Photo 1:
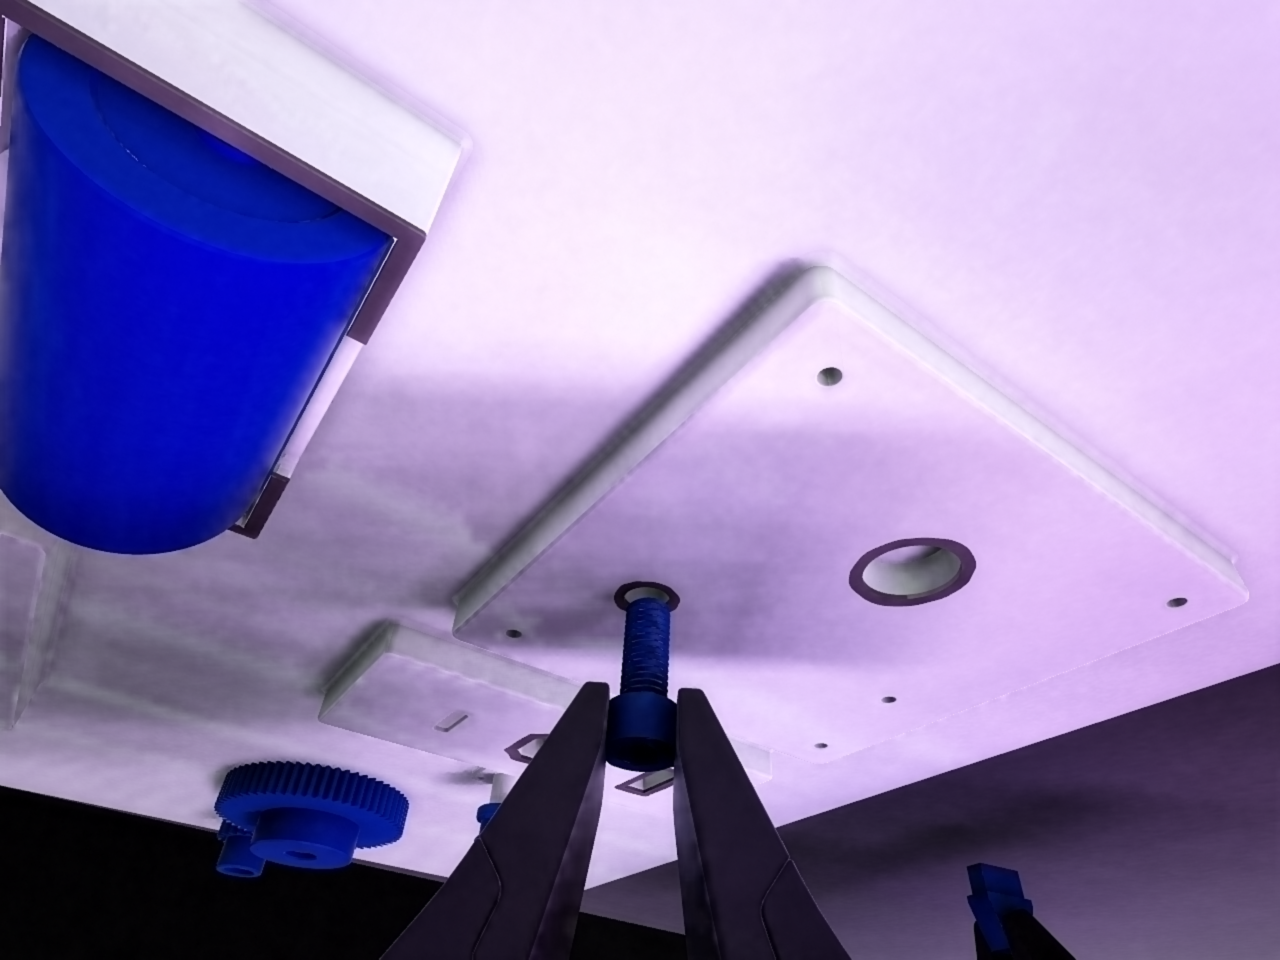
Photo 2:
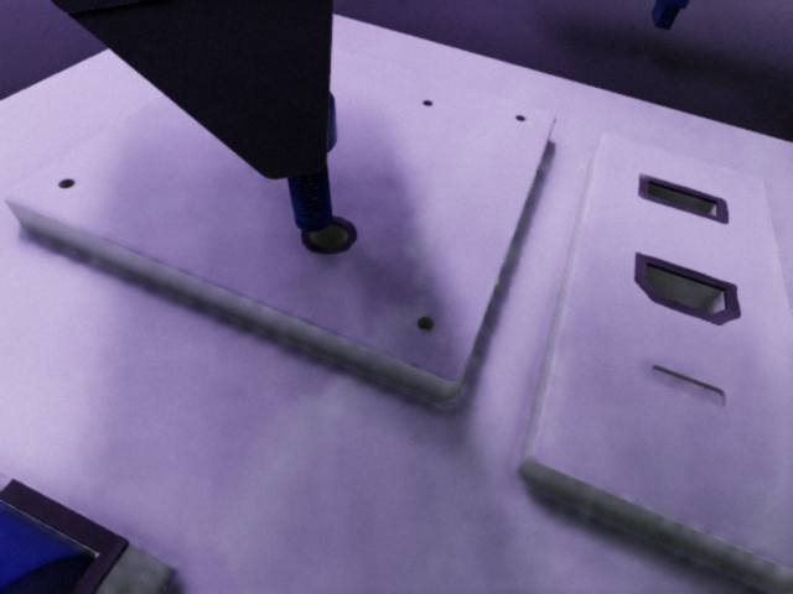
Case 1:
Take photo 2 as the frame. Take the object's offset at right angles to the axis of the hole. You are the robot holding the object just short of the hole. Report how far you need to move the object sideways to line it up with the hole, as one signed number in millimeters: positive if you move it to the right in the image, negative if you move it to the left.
+3.2 mm
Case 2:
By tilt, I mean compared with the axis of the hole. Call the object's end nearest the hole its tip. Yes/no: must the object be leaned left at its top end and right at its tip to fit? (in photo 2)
no
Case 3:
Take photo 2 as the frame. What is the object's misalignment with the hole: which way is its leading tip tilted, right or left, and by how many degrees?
Right, 4 degrees
